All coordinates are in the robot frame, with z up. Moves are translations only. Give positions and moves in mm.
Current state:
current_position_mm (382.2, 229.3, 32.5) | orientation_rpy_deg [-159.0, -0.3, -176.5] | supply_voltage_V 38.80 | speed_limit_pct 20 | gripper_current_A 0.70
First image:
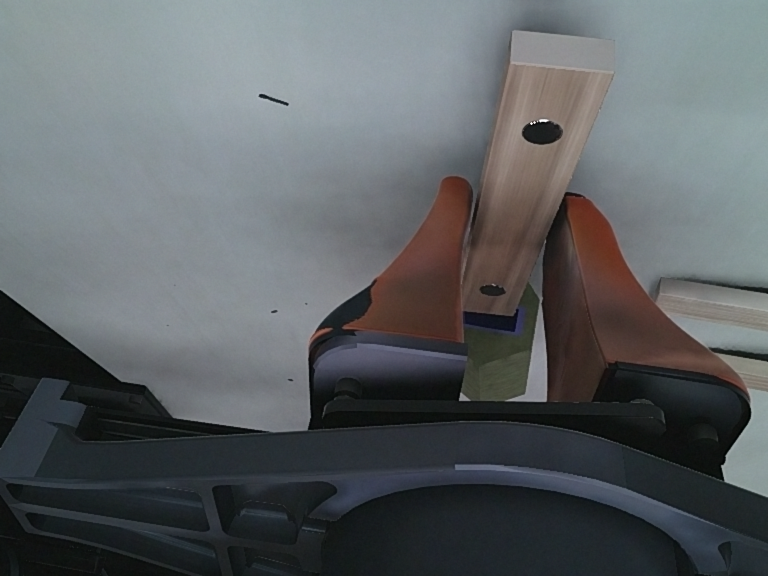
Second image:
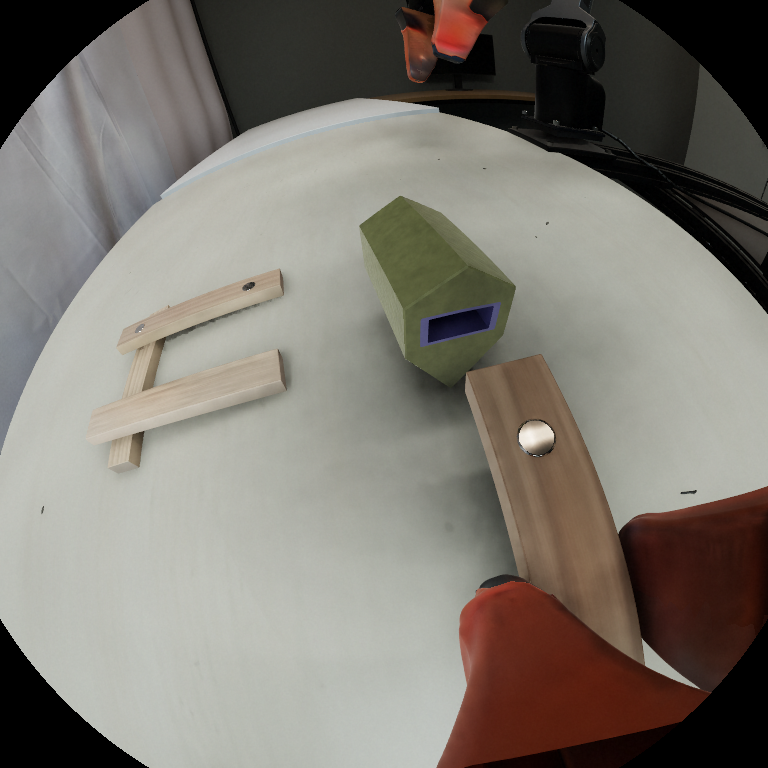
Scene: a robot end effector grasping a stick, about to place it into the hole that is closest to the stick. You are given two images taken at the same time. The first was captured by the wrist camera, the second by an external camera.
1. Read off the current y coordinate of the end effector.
229.3
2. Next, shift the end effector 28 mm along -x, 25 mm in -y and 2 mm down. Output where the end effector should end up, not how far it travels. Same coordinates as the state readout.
(354.2, 204.3, 30.5)
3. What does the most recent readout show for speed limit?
20%
